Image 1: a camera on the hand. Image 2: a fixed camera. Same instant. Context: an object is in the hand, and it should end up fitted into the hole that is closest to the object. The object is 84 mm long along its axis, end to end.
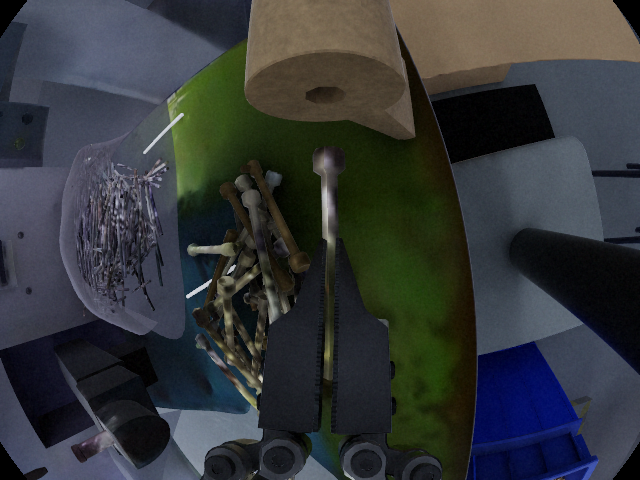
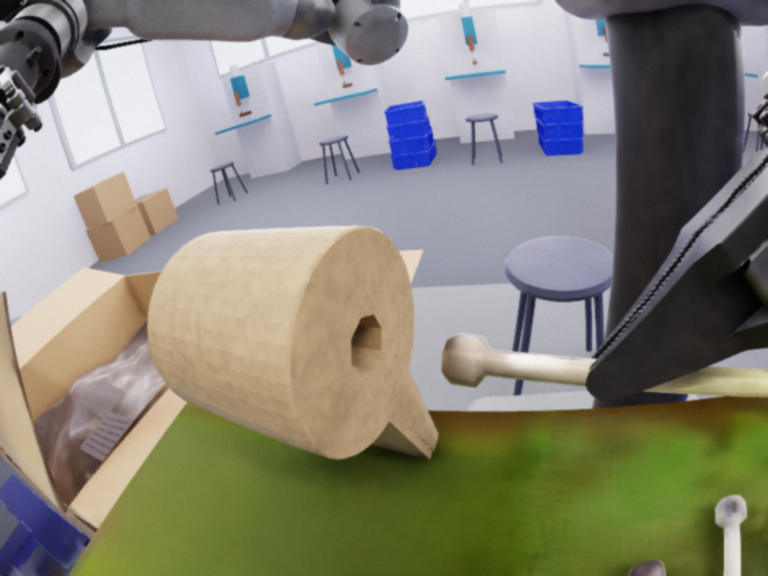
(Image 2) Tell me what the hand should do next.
It's lined up and straight, so push it straight in.
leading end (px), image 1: [328, 149]
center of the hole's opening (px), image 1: [325, 95]
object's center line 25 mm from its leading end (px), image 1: [330, 224]
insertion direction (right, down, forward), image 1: [-0.04, -0.99, -0.10]
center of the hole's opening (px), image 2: [367, 345]
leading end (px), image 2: [448, 357]
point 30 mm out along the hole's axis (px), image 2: [493, 361]
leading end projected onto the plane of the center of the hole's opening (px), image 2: [367, 346]
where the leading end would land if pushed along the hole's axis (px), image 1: [325, 95]
